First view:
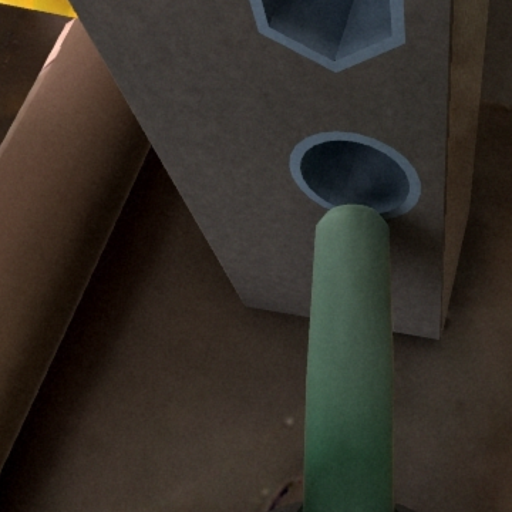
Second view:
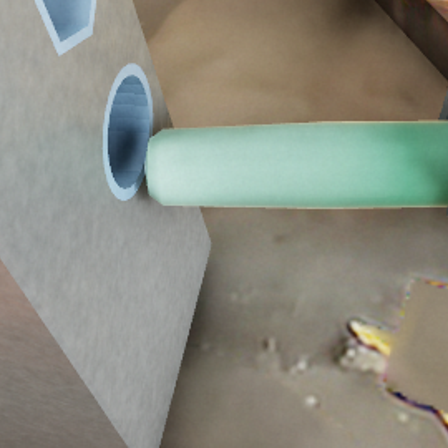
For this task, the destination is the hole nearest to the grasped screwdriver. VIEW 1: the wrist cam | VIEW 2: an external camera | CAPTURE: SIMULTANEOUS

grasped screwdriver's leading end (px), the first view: (352, 212)
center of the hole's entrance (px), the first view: (354, 179)
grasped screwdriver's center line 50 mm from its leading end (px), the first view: (347, 474)
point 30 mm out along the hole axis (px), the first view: (311, 329)
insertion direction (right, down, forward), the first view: [0.25, -0.92, 0.29]
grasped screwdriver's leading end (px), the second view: (144, 167)
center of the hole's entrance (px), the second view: (129, 132)
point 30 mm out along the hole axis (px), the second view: (296, 143)
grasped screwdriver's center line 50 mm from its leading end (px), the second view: (415, 166)
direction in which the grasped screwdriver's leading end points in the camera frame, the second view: [-1.00, 0.00, -0.04]
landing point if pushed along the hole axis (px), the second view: (139, 166)
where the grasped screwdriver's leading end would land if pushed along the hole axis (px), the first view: (353, 208)

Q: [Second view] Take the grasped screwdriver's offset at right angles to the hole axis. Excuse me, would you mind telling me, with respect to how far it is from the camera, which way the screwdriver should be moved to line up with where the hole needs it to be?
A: Nearer the camera

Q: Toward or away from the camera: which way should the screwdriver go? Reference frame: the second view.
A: Toward the camera

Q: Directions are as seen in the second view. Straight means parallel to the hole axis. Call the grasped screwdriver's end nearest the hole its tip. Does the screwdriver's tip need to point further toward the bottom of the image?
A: No

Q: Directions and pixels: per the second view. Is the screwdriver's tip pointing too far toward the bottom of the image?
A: Yes

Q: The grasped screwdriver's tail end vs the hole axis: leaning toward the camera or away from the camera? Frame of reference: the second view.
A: away

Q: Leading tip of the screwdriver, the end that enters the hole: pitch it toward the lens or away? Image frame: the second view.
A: Away
